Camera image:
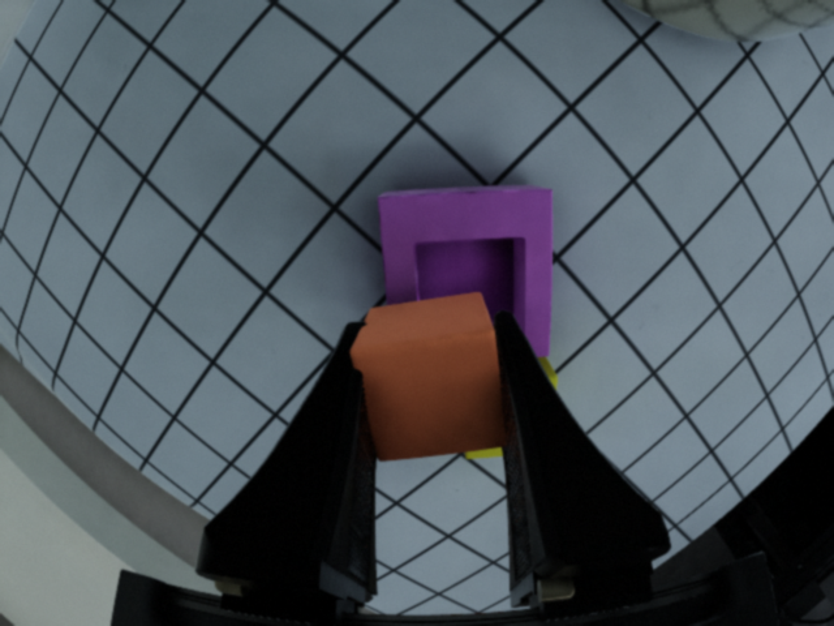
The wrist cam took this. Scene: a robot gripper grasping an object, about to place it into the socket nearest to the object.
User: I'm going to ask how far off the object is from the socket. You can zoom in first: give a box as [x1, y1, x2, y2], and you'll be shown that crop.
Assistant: [240, 160, 580, 500]
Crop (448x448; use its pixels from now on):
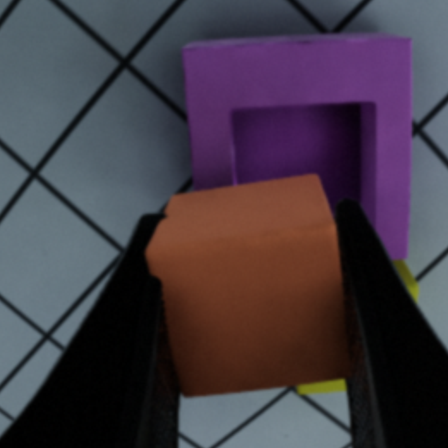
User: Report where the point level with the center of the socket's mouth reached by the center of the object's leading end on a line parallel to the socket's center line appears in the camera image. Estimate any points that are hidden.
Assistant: [254, 233]
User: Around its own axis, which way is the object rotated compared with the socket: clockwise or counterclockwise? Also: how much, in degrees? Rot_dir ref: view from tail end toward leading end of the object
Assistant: 6° counterclockwise
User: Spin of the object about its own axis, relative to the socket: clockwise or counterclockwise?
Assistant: Counterclockwise
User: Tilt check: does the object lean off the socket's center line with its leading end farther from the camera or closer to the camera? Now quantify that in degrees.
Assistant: 1° farther
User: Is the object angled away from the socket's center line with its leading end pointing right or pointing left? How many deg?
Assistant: 1° right
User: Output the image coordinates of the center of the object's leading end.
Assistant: [254, 250]
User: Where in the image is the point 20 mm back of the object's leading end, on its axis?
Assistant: [253, 288]
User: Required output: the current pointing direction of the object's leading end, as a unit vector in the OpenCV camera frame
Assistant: [0.05, -0.31, 0.95]
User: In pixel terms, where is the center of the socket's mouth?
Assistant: [305, 174]
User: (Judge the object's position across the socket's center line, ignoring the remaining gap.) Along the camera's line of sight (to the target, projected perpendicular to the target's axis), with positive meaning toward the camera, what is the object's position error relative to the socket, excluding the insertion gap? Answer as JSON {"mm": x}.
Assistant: {"mm": -13}
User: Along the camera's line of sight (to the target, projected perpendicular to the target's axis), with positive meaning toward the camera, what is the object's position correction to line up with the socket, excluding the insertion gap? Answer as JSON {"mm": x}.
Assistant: {"mm": 13}
